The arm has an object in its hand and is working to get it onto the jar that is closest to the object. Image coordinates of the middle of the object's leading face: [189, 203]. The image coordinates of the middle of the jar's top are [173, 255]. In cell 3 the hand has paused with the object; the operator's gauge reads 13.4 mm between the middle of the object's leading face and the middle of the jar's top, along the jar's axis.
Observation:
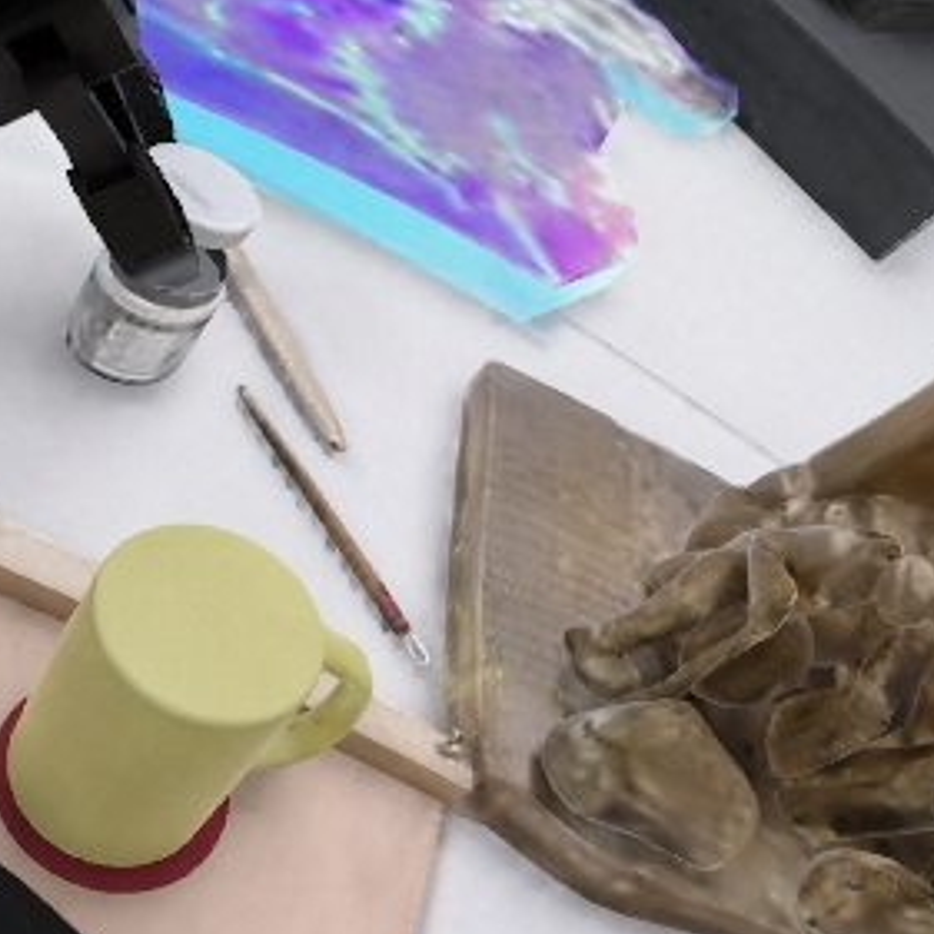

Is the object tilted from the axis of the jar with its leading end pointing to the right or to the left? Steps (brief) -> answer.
Leading end at [189, 203]
10 mm back along its center line: [202, 187]
If it were straight, that would be at [199, 186]
The difference has a component of 2.8 px to the right
At about 2.29 px/mm, that's 2.8 / 2.29 = 1.2 mm
Its top leans asin(1.2 / 10) = 7° that way, so its leading end points to the left
Answer: Left
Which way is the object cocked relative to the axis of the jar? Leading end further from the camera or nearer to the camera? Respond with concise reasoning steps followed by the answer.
If it were straight, the object would be seen about 56° from end-on
It's seen about 60° from end-on
Its top leans 60 - 56 = 4° further from the camera, so its leading end points nearer to the camera
Answer: Nearer
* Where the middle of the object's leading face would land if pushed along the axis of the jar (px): [175, 225]
